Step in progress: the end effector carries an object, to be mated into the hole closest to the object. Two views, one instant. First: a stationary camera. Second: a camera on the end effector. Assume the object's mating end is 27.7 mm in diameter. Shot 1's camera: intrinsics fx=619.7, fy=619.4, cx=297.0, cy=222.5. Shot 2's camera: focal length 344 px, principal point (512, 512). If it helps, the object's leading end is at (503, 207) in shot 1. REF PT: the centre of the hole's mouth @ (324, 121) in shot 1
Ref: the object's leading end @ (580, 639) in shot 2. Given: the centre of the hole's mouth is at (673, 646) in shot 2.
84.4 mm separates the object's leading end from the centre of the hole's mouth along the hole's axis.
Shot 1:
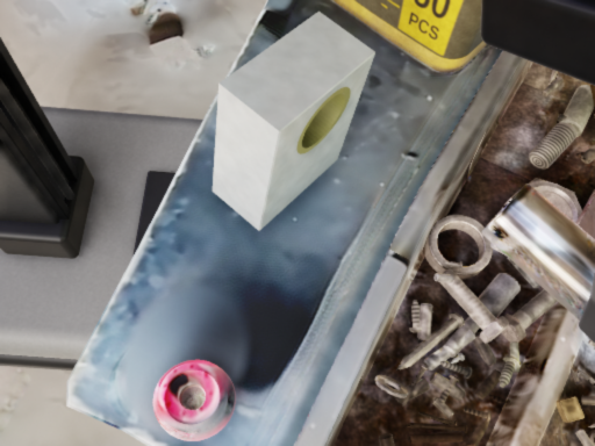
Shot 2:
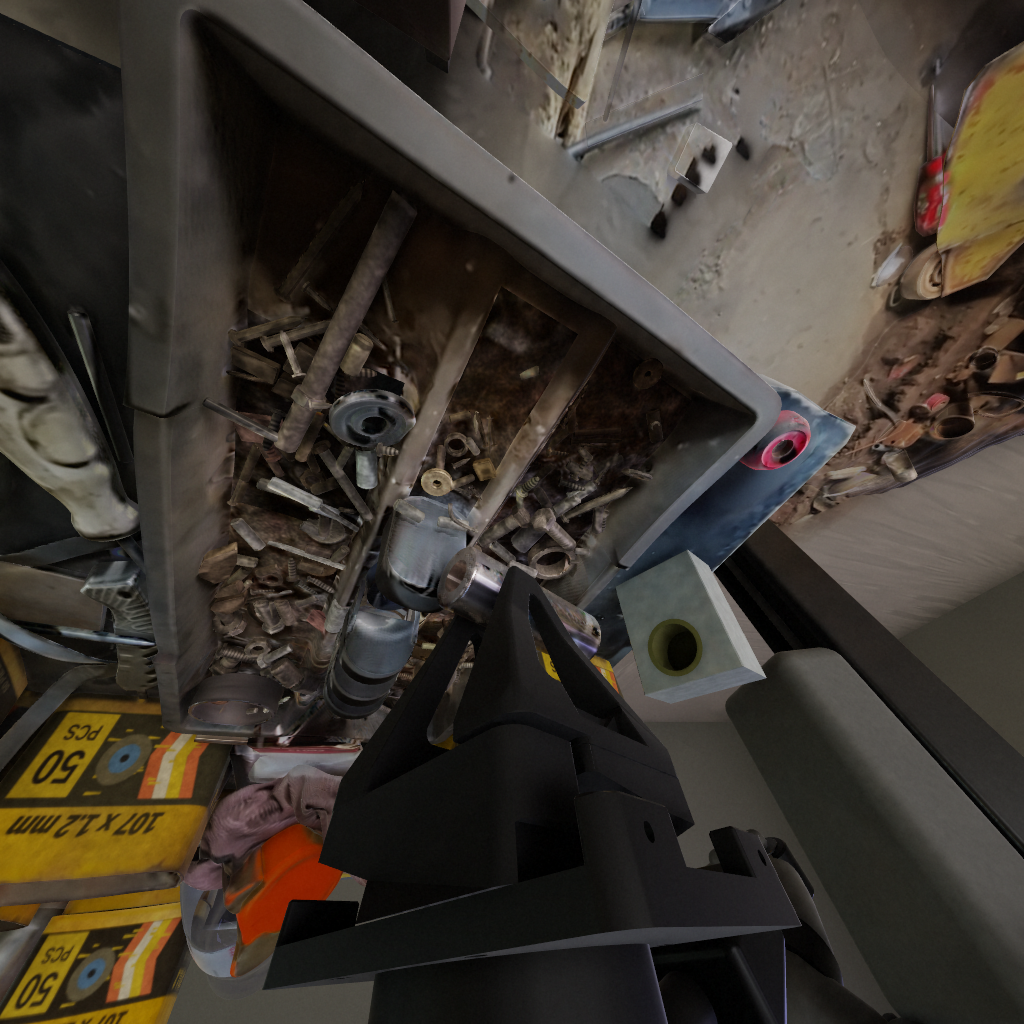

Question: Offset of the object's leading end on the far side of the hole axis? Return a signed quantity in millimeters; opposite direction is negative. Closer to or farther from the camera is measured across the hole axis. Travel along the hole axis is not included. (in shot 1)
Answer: -3.3
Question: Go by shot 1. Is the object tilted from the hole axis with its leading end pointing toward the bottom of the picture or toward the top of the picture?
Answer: Up
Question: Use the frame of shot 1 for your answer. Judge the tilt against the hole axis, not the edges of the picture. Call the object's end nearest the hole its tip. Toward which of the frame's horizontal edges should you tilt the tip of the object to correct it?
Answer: Toward the bottom edge
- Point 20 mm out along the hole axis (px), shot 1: (358, 147)
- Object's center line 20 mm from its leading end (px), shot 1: (542, 240)
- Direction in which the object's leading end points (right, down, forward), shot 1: [-0.72, -0.67, 0.20]
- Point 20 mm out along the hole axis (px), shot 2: (657, 638)
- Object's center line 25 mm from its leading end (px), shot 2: (548, 623)
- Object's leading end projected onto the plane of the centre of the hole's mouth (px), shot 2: (665, 672)
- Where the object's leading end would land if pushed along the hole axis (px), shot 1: (345, 89)
